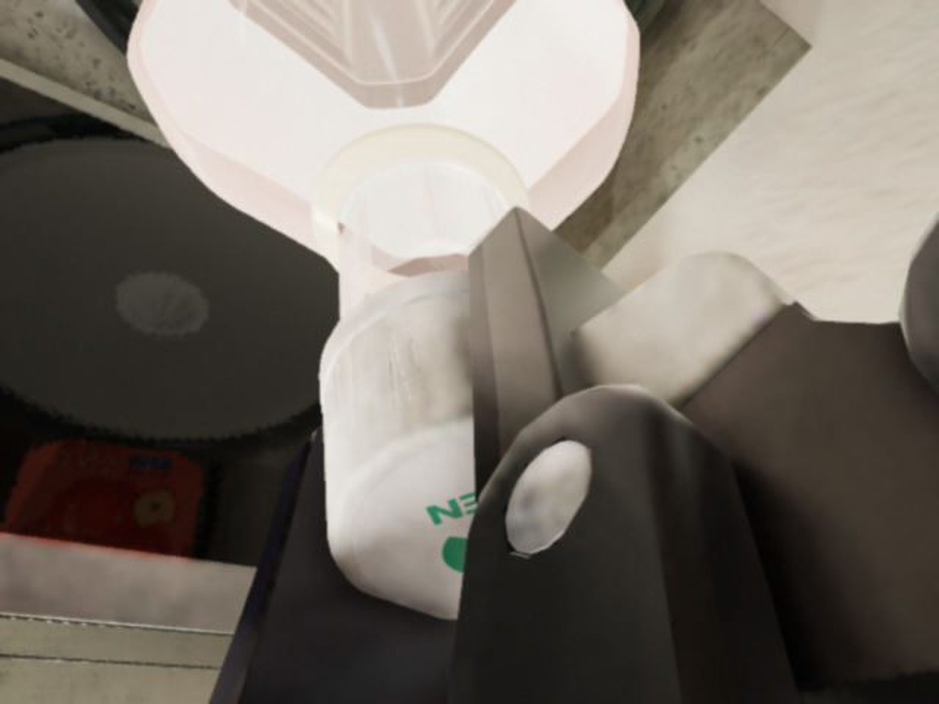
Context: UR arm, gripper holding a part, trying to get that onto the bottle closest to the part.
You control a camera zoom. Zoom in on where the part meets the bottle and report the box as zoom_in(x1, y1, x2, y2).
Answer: zoom_in(310, 140, 690, 520)
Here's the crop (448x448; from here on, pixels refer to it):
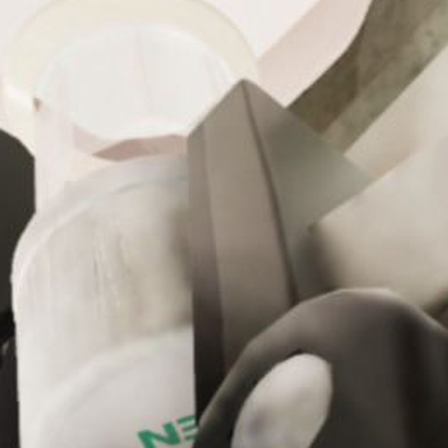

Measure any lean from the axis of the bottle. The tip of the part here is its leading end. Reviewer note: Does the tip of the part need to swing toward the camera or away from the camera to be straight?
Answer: The tip needs to swing 9° toward the camera.

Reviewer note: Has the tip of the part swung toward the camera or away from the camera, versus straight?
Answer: The tip has swung 9° away from the camera.

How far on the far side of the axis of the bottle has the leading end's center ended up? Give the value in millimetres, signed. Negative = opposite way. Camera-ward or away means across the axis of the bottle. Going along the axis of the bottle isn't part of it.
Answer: 2

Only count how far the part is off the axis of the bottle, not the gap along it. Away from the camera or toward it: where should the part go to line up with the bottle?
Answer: Toward it

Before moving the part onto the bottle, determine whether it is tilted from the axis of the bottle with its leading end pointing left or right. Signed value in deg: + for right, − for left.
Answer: -2

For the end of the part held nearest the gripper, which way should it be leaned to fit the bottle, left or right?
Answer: left

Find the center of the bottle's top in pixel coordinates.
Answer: [156, 211]

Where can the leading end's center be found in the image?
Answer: [168, 281]

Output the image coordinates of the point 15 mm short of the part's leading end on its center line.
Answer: [191, 391]

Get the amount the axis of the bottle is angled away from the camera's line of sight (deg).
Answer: 44°

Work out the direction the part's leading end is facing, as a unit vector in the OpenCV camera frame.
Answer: [-0.16, -0.60, 0.78]

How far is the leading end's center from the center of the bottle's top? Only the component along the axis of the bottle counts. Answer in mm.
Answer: 9 mm

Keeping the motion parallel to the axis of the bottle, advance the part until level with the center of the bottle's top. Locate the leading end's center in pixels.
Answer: [158, 222]

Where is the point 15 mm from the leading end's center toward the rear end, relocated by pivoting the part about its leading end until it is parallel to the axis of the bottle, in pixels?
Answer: [189, 408]

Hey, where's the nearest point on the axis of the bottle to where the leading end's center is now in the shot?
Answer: [166, 271]
